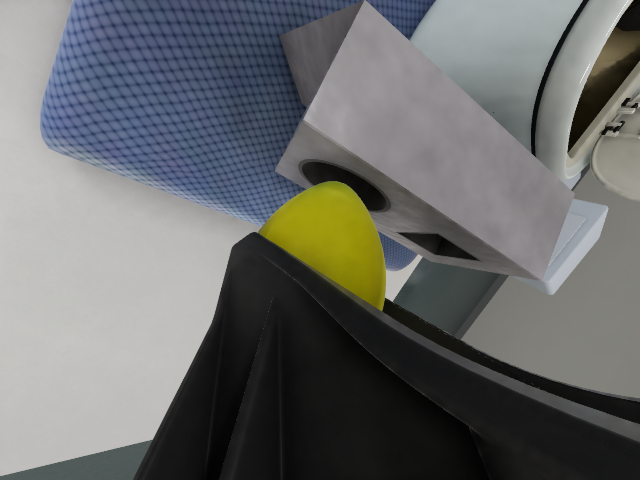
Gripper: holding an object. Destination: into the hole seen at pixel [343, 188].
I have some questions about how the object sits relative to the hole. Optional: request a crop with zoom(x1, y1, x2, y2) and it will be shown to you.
zoom(150, 0, 540, 390)
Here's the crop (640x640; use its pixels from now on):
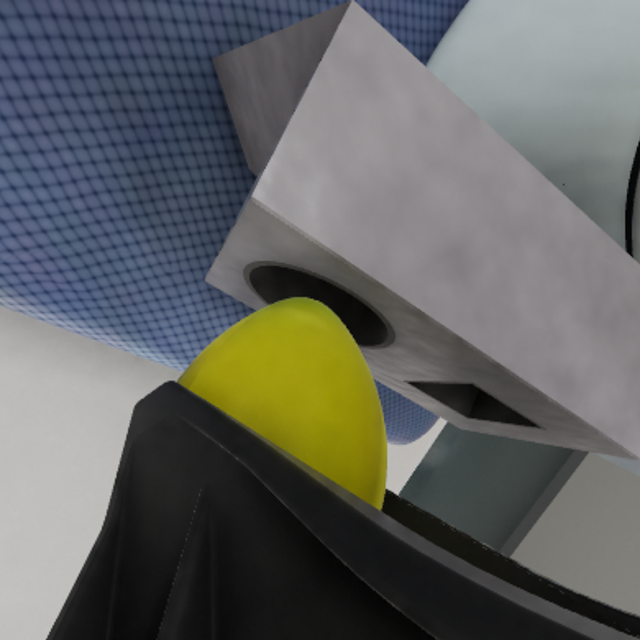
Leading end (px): (310, 303)
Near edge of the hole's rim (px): (330, 283)
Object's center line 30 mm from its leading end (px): (280, 409)
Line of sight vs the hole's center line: 72°
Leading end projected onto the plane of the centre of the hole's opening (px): (326, 270)

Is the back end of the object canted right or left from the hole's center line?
Right

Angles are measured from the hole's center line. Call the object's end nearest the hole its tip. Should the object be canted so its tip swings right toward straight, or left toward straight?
Right

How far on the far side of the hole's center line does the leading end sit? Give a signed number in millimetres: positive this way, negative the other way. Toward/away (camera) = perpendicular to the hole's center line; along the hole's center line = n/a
-33.0

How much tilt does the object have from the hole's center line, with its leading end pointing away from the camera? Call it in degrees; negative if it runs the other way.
10
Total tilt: 13°
